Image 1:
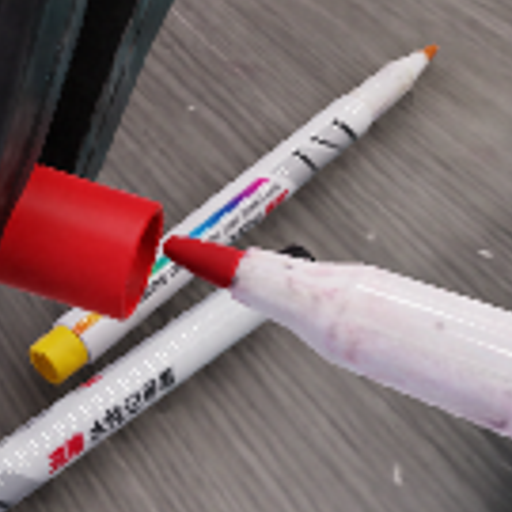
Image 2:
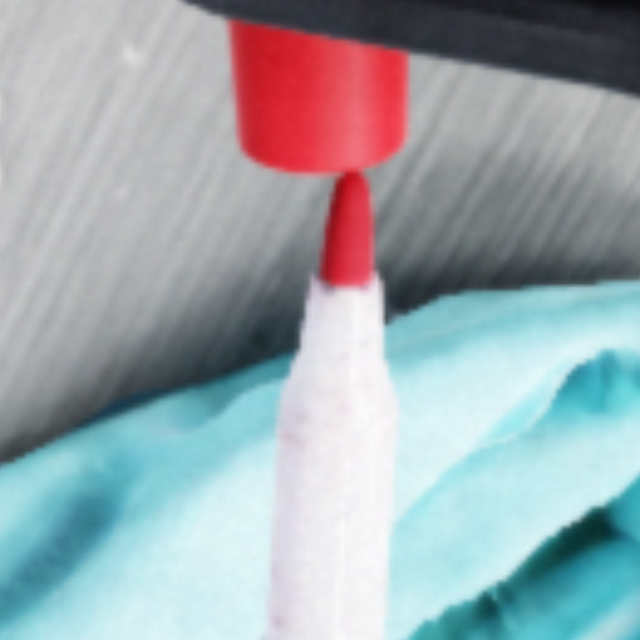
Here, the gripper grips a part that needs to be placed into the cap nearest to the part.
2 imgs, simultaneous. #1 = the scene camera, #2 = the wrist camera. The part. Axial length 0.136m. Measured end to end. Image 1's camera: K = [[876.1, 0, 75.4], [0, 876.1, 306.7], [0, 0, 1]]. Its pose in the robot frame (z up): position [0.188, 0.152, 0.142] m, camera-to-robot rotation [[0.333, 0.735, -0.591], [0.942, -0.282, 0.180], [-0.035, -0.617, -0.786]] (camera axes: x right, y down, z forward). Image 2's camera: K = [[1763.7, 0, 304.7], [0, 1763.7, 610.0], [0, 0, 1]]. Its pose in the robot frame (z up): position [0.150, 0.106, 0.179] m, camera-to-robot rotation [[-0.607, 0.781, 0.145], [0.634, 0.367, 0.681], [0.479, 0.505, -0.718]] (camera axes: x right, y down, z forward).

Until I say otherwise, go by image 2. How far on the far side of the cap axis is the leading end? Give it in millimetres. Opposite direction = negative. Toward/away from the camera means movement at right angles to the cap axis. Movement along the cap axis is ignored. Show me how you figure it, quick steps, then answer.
Image 2: leading end at [352, 170], cap at [322, 139]
Image 1: leading end at [163, 243], cap at [143, 263]
Let g be the gap along the axis, d the offset away from image 2's camera, and s the offset to the right in image 2
s ≈ 1.8 mm
In image 2 it looks 2.0 mm out along the axis: 0.92 g - 0.4 d = 2.0
In image 1 it looks 1.1 mm out along the axis: 0.98 g + 0.18 d + 0.03 s = 1.1
Solving: g = 1.4 mm, d = -1.8 mm
Answer: -1.8
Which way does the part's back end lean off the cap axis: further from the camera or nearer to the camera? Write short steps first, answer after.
Leading end at [352, 170]
30 mm back along its center line: [327, 580]
If it were straight, that would be at [362, 552]
The difference has a component of 30.8 px nearer to the camera
At about 8.31 px/mm, that's 30.8 / 8.31 = 3.7 mm
Its back end leans asin(3.7 / 30) = 7° that way, so its leading end points further from the camera
Answer: nearer
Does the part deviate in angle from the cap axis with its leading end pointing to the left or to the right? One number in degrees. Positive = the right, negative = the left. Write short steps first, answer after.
Leading end at [352, 170]
30 mm back along its center line: [327, 580]
If it were straight, that would be at [362, 552]
The difference has a component of 35.9 px to the left
At about 13.75 px/mm, that's 35.9 / 13.75 = 2.6 mm
Its back end leans asin(2.6 / 30) = 5° that way, so its leading end points to the right
Answer: 5
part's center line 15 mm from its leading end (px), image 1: [335, 308]
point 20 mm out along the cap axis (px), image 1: [375, 337]
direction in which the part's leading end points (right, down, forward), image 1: [-0.86, -0.36, 0.37]
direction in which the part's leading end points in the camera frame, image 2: [0.05, -0.85, -0.52]
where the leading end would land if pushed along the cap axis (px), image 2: [352, 150]
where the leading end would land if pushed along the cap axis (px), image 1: [148, 239]
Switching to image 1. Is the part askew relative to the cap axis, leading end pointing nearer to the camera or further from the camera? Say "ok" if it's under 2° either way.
further
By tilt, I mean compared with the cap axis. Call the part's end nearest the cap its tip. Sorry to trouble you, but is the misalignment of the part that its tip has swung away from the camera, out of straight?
Yes
